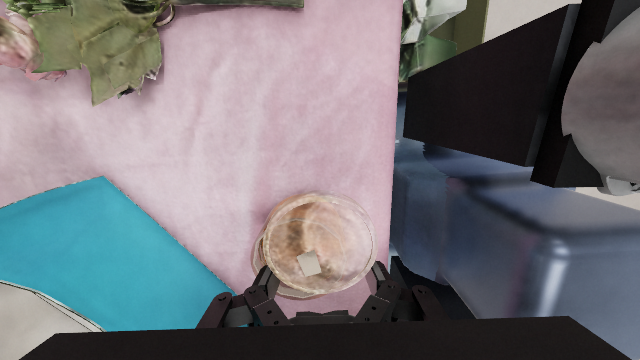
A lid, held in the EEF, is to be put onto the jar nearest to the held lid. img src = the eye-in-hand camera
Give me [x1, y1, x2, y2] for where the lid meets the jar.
[150, 70, 430, 350]
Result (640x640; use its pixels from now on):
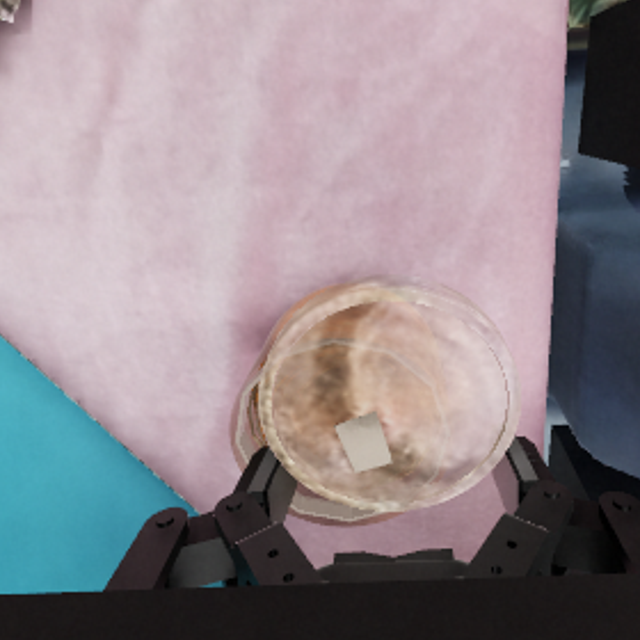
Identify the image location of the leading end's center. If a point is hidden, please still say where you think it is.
(389, 390)
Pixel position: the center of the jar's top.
(342, 436)
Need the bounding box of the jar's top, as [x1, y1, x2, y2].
[236, 341, 448, 520]
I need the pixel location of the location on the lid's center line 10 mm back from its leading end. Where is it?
(390, 408)
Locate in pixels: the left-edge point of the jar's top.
(235, 428)
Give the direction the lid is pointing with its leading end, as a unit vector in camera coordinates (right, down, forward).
[-0.01, -0.30, 0.95]
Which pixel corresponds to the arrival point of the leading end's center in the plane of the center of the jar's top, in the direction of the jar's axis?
(389, 385)
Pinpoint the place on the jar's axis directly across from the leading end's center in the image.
(341, 442)
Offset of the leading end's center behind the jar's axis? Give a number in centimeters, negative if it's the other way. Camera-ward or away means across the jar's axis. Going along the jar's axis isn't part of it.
-2.35
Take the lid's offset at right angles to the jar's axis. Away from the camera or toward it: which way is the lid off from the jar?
toward
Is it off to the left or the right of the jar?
right
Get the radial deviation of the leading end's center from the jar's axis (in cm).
2.84 cm
